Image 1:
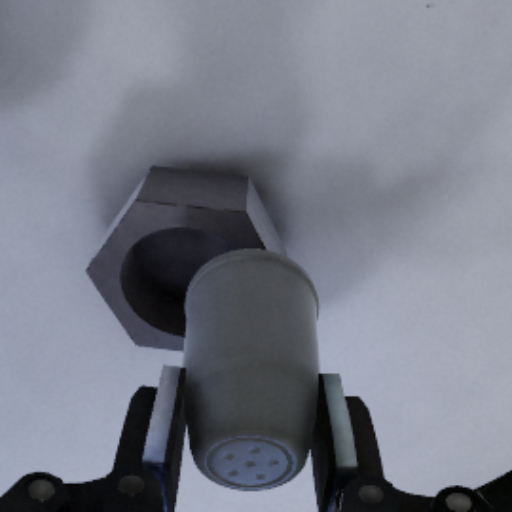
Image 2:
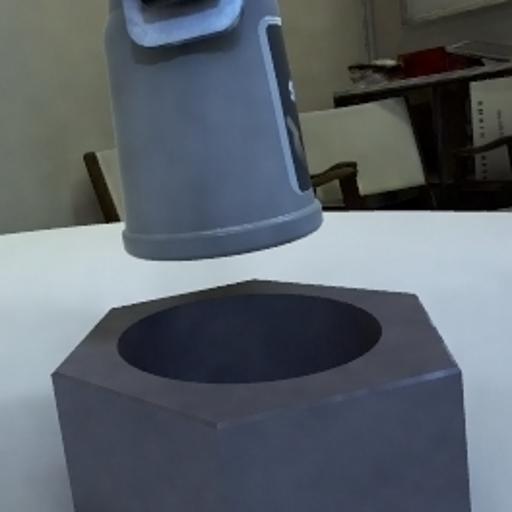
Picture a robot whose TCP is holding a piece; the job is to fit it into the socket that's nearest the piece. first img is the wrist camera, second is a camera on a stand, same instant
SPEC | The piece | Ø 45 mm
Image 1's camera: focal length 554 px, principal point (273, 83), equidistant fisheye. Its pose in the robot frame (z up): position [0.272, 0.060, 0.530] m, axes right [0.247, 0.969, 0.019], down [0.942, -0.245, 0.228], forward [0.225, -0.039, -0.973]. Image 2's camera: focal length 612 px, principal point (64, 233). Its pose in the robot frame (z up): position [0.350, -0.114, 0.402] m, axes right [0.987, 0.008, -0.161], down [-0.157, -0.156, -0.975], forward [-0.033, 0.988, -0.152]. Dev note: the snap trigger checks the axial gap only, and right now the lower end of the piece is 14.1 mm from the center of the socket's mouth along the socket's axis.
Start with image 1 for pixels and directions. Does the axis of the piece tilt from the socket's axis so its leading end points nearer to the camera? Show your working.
If it were straight, the piece would be seen about 36° from end-on
It's seen about 34° from end-on
Its rear end leans 36 - 34 = 2° nearer to the camera, so its leading end points further from the camera
Answer: no

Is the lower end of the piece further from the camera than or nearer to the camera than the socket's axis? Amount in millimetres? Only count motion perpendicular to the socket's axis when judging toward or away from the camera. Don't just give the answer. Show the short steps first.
Image 1: leading end at (252, 303), socket at (185, 286)
Image 2: leading end at (220, 238), socket at (241, 330)
Let g be the gap along the axis, d the offset away from image 1's camera, and s the offset to the right in image 1
s ≈ 24.0 mm
In image 1 it looks 1.2 mm out along the axis: 0.57 g + 0.81 d - 0.08 s = 1.2
In image 2 it looks 21.5 mm out along the axis: 0.94 g - 0.05 d + 0.33 s = 21.5
Solving: g = 14.1 mm, d = -6.1 mm
Answer: 6.1 mm nearer
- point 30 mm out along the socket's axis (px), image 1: (175, 336)
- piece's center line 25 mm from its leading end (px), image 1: (251, 348)
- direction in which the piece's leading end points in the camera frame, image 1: [-0.02, -0.20, 0.98]
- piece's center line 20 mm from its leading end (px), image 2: (207, 152)
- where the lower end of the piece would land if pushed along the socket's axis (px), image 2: (227, 296)
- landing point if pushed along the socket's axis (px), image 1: (252, 281)
